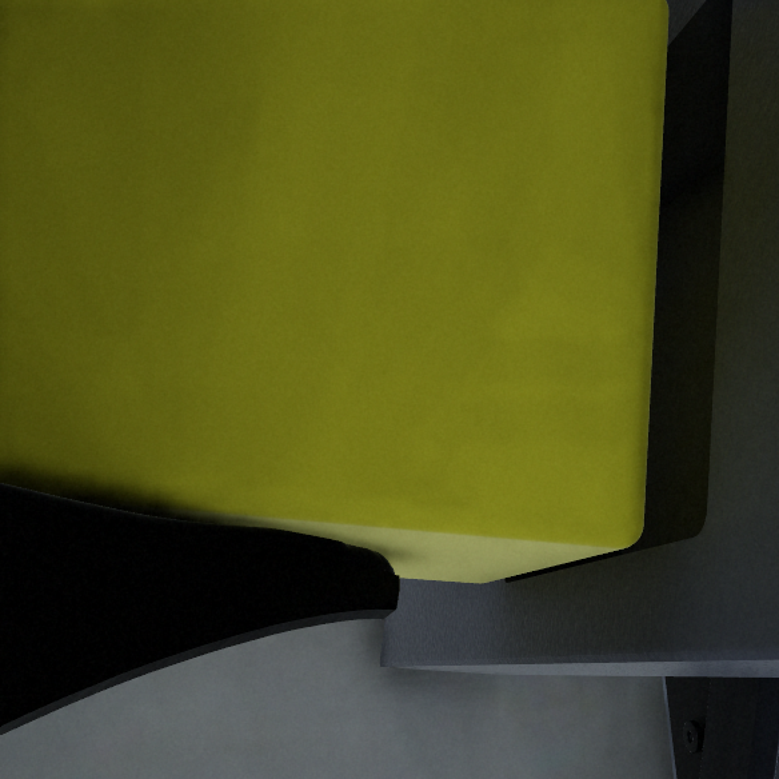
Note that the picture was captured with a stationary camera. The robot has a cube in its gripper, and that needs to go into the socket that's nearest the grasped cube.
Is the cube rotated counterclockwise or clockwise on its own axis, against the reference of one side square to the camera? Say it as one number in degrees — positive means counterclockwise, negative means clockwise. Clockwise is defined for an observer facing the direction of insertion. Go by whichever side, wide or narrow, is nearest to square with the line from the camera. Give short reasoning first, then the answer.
Across its leading end, its midline runs from (553, 569) to (584, 119)
Square to the camera, that would run from (532, 562) to (609, 95)
So it's rolled about 19° counterclockwise
So: 19

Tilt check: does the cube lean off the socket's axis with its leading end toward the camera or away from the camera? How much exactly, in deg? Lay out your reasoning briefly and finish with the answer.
If it were straight, the cube would be seen about 72° from end-on
It's seen about 74° from end-on
Its tail end leans 74 - 72 = 2° away from the camera, so its leading end points toward the camera
So: Toward, 2°

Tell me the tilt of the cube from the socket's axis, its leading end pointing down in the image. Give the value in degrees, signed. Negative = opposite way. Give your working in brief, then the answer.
Leading end at (570, 332)
50 mm back along its center line: (131, 256)
If it were straight, that would be at (132, 236)
The difference has a component of 19.8 px down in the image
At about 9.29 px/mm, that's 19.8 / 9.29 = 2.1 mm
Its tail end leans asin(2.1 / 50) = 2° that way, so its leading end points up in the image
So: -2

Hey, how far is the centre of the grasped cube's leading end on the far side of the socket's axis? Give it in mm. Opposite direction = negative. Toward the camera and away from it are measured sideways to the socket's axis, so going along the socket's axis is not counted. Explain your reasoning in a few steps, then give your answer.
Leading end at (570, 332), socket at (601, 320)
Gap along the axis ≈ 2.8 mm
Pushed straight in, it lands at (590, 337)
Its miss has a component of 7.0 px away from the camera
Scale that way ≈ 2.61 px/mm
Offset = 7.0 / 2.61 = 2.7 mm
So: 2.7

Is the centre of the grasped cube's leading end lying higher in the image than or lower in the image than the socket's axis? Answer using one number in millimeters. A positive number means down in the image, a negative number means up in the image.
2.3

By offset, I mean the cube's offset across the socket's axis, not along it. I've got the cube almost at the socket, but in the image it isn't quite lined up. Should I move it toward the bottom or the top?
top

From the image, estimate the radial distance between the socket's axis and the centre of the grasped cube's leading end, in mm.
3.6 mm
